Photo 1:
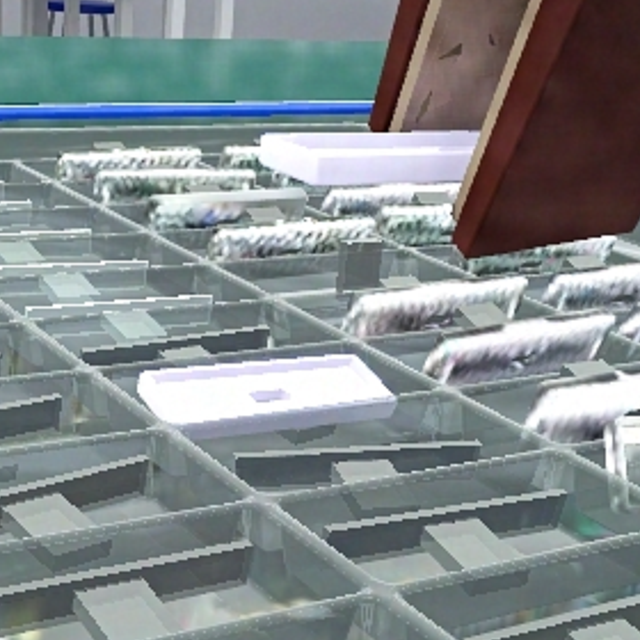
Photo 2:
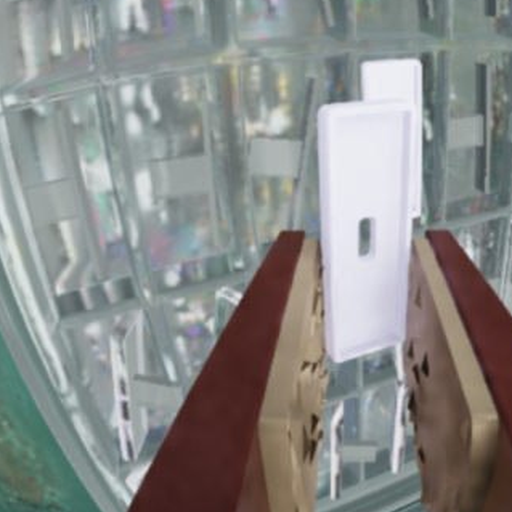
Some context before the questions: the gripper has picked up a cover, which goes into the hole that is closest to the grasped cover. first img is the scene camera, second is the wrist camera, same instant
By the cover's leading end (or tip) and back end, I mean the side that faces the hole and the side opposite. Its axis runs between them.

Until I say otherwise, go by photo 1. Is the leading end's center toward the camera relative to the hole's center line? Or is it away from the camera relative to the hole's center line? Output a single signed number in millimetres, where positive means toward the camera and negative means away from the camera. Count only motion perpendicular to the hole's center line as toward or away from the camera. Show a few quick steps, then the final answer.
Photo 1: leading end at [421, 170], hole at [365, 437]
Photo 2: leading end at [361, 234], hole at [302, 163]
Let g be the gap along the axis, d the offset away from photo 1's camera, and s the offset to the right in photo 1
s ≈ 2.9 mm
In photo 1 it looks 30.2 mm out along the axis: 0.93 g + 0.36 d = 30.2
In photo 2 it looks 12.0 mm out along the axis: 0.44 g + 0.9 d + 0.08 s = 12.0
Solving: g = 33.8 mm, d = -3.5 mm
Final answer: 3.5
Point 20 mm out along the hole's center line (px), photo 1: [383, 280]
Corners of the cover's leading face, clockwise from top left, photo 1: [255, 163], [513, 157], [580, 177], [312, 187]
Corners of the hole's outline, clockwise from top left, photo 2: [239, 63], [348, 53], [353, 245], [261, 268]
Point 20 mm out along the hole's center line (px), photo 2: [347, 195]
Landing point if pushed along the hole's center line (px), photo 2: [280, 168]
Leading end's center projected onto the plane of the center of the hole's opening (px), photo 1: [387, 450]
